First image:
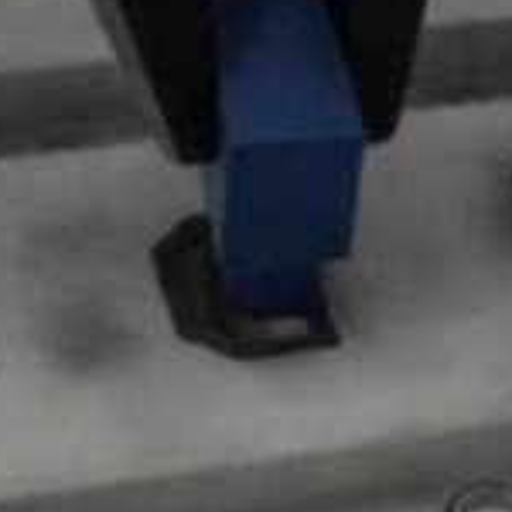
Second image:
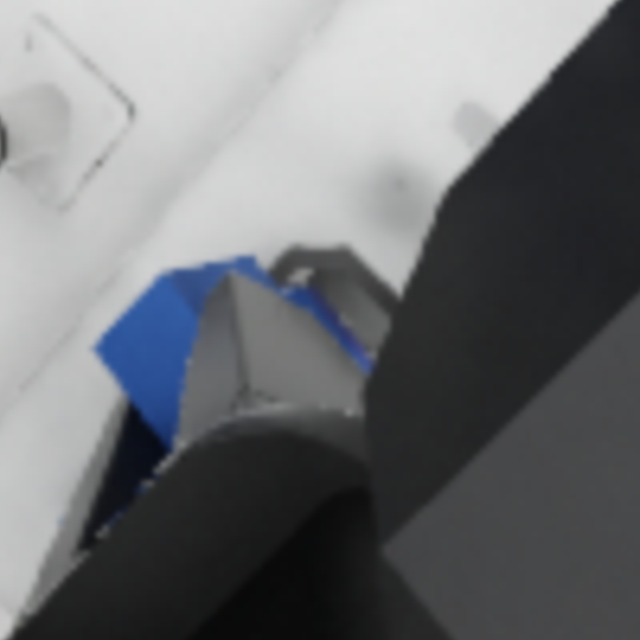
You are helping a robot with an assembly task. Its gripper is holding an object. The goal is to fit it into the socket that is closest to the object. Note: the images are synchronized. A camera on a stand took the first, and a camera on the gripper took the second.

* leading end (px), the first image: [258, 254]
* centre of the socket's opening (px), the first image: [239, 281]
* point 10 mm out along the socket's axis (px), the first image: [240, 199]
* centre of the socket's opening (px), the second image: [351, 336]
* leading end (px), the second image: [327, 352]
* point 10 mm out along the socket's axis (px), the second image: [317, 363]
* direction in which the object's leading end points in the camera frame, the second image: [0.50, -0.09, 0.86]
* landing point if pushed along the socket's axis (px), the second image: [338, 343]
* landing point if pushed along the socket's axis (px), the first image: [258, 282]
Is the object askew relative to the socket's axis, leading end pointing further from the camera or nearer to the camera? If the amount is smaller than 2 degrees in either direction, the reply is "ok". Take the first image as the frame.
further
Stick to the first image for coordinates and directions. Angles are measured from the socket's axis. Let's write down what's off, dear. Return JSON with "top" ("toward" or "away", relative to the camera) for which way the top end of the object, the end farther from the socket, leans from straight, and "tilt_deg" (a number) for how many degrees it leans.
{"top": "toward", "tilt_deg": 10}
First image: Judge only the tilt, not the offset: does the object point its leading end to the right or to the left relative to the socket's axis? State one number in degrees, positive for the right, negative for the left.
-3
